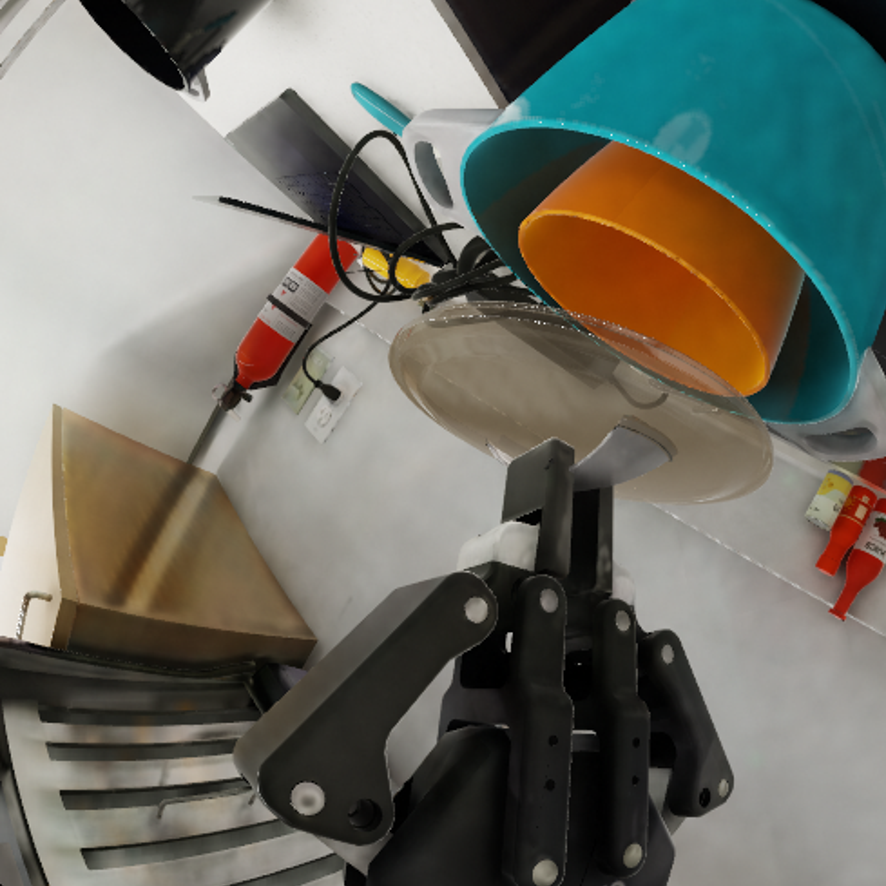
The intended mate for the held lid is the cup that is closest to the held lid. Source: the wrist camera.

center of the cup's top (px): [636, 314]
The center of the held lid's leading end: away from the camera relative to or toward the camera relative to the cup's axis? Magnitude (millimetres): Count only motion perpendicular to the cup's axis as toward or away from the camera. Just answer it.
18 mm away
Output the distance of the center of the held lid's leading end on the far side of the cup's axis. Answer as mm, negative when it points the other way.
+18
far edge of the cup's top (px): [615, 349]
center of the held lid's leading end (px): [577, 420]
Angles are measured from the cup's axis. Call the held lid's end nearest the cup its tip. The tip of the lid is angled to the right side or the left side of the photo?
It is angled to the left side.
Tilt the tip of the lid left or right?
Right
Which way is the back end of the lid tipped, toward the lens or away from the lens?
Toward the lens
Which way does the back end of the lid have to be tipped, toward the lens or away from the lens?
Away from the lens
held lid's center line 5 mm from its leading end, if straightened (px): [567, 435]
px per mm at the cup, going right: 3.7
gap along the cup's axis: 30 mm
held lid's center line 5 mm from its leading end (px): [572, 436]
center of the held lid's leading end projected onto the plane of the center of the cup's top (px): [632, 336]
